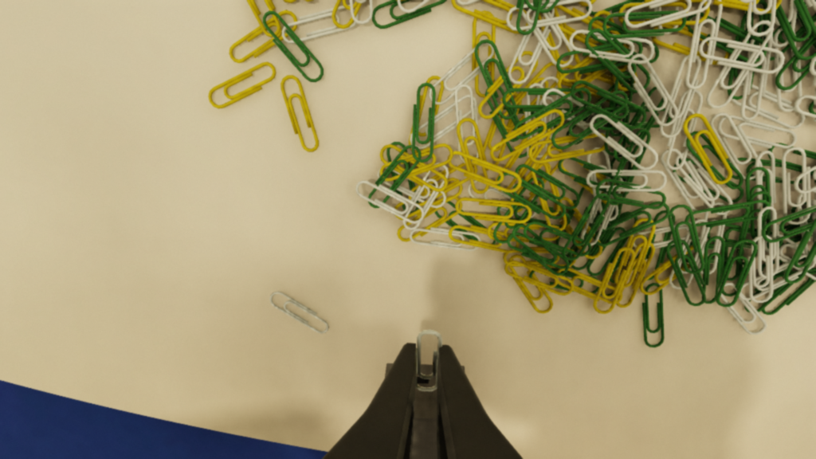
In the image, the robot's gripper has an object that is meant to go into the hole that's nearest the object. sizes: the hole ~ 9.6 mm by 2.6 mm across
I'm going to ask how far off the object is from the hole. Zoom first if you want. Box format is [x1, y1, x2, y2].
[350, 310, 490, 450]
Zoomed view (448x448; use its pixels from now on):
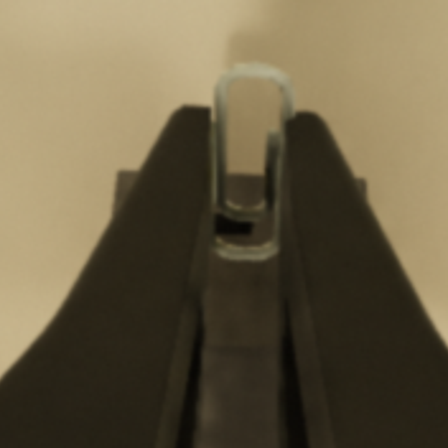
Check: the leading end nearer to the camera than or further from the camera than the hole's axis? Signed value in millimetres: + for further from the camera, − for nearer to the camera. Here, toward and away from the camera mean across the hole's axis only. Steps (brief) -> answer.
Leading end at (243, 258), hole at (207, 223)
Gap along the axis ≈ 3.3 mm
Pushed straight in, it lands at (242, 279)
Its miss has a component of 55.3 px nearer to the camera
Scale that way ≈ 8.67 px/mm
Offset = 55.3 / 8.67 = 6.4 mm
Final answer: -6.4
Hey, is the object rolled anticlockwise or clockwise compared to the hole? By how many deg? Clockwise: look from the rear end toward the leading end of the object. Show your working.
Across its leading end, its midline runs from (213, 256) to (273, 260)
Matched to the hole, that would run from (213, 257) to (273, 259)
So it's rolled about 2° clockwise
Final answer: clockwise, 2°
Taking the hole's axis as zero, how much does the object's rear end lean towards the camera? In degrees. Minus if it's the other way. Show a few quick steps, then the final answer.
If it were straight, the object would be seen about 36° from end-on
It's seen about 30° from end-on
Its rear end leans 36 - 30 = 6° nearer to the camera, so its leading end points further from the camera
Final answer: 6
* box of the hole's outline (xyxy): [161, 211, 253, 235]
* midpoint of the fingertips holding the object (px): (246, 159)
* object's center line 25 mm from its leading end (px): (247, 97)
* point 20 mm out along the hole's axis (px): (207, 86)
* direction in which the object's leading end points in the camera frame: [0.01, 0.81, 0.59]
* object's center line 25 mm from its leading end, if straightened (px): (247, 74)
